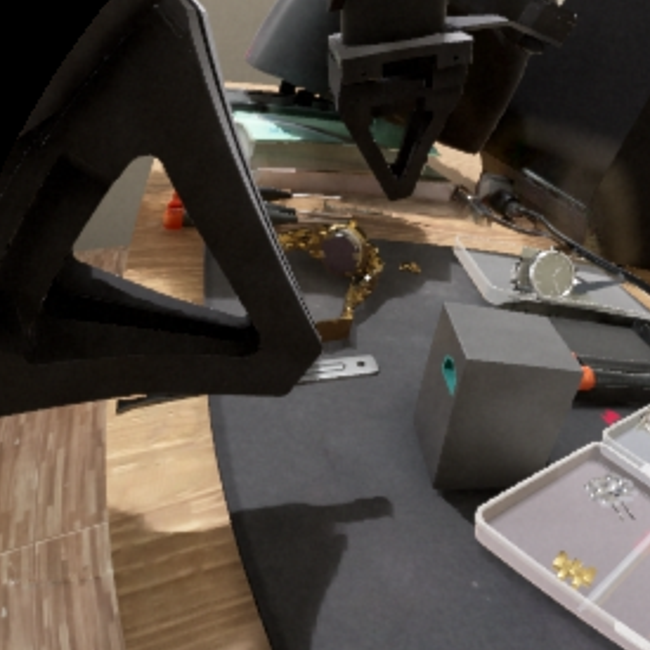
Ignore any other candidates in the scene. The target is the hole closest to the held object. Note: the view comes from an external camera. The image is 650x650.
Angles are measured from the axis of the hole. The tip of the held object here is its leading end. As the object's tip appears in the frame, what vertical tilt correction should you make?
Tip tilted down
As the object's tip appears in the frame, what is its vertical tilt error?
Tip tilted up
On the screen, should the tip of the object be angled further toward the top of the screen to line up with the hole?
No
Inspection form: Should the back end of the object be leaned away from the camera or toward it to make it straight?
The back end should be leaned 8° away from the camera.
